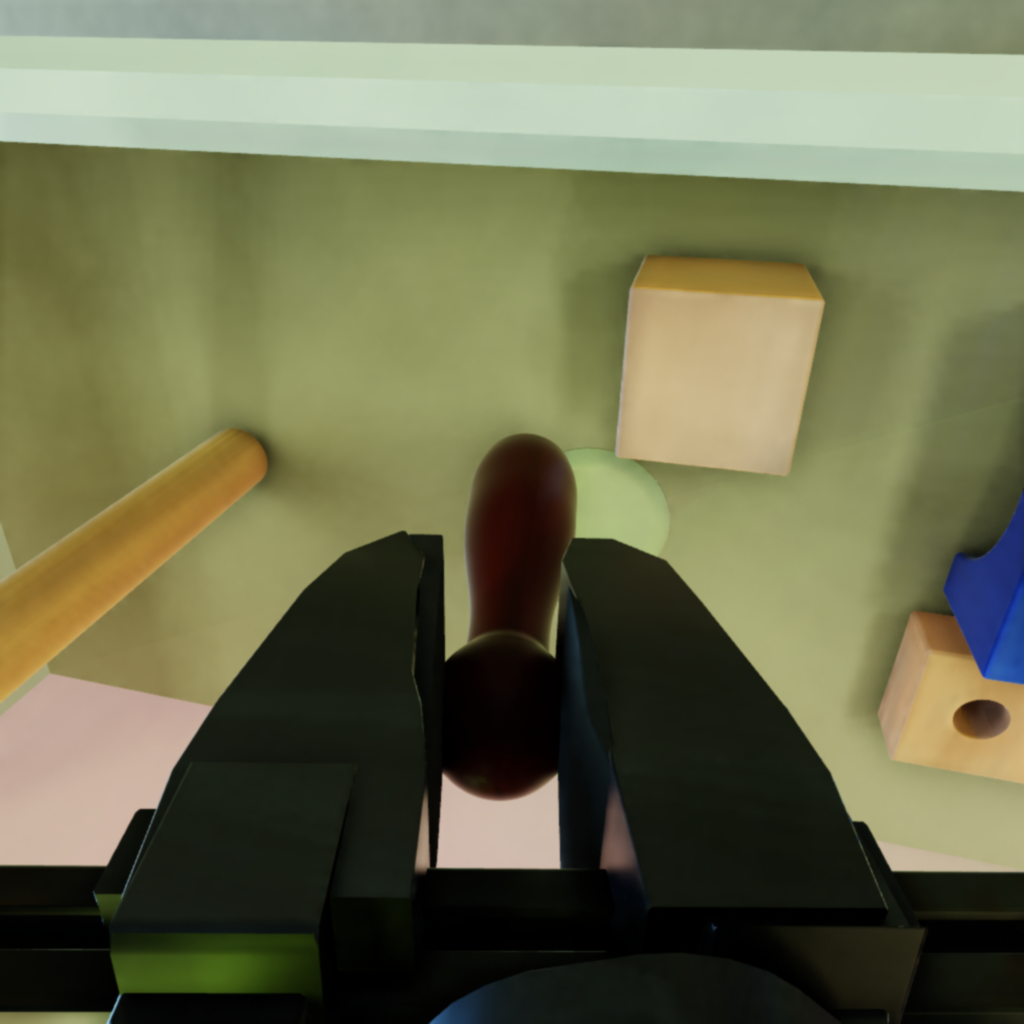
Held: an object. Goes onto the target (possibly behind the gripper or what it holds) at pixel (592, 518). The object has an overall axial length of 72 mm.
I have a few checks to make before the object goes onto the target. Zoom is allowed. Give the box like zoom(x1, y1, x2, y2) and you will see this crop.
zoom(270, 50, 870, 650)
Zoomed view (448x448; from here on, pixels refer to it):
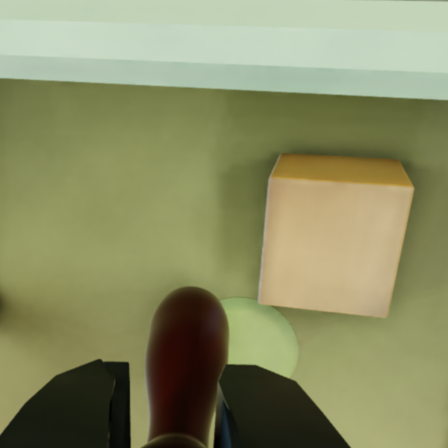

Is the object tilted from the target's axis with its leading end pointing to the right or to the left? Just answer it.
left

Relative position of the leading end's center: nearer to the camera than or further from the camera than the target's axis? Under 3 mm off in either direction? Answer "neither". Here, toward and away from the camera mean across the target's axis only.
nearer

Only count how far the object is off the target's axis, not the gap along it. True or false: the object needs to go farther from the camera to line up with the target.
True
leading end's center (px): (190, 316)
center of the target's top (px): (240, 350)
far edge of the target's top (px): (222, 393)
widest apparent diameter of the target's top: 114 px
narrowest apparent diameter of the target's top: 99 px
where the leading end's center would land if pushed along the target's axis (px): (209, 280)
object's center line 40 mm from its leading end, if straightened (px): (145, 404)
